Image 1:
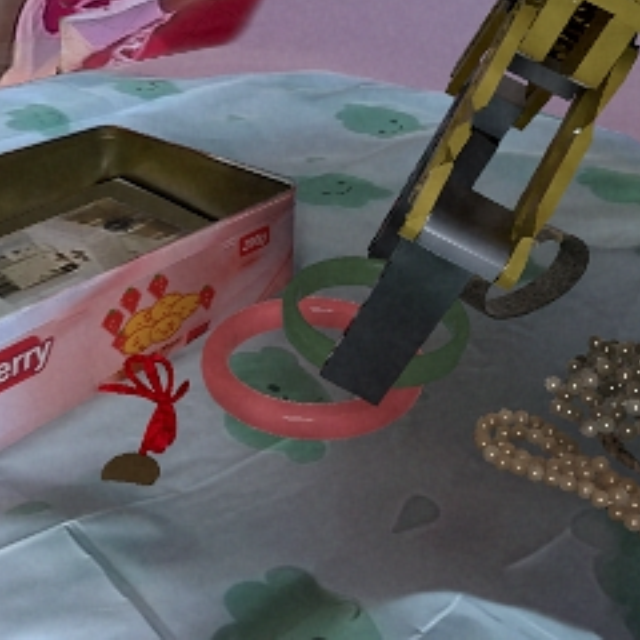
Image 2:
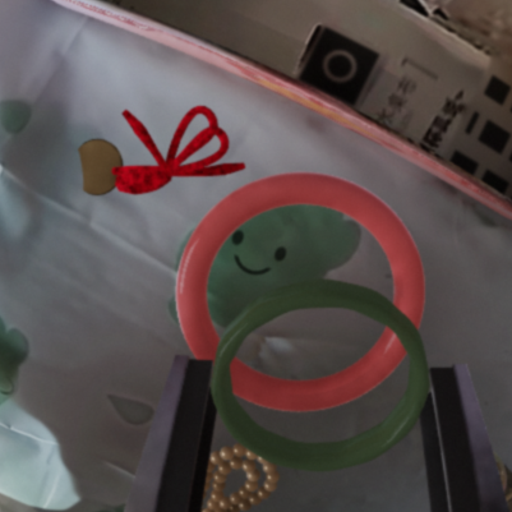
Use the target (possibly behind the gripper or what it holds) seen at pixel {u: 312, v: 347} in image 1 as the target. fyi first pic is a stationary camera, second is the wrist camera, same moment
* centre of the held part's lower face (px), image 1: (371, 331)
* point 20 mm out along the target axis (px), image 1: (313, 302)
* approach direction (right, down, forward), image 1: [0.02, 0.89, 0.45]
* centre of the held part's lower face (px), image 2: (320, 372)
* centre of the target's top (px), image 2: (302, 304)
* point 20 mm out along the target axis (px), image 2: (305, 327)
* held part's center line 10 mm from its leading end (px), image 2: (321, 390)
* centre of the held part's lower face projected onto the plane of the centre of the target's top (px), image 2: (318, 363)
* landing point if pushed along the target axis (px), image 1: (370, 347)
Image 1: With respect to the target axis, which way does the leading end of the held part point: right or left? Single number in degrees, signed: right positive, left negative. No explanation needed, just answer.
-7
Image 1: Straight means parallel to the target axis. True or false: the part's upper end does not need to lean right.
true
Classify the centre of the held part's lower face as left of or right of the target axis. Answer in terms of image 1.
right
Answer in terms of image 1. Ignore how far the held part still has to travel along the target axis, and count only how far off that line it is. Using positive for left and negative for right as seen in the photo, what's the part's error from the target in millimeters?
-21.9 mm
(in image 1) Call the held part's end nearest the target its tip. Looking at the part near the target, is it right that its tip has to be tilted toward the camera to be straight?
Yes
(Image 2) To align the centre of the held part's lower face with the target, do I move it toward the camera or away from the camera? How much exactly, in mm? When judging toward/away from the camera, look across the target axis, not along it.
toward, 21.9 mm
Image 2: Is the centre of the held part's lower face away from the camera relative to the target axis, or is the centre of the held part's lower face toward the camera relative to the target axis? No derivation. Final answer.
away
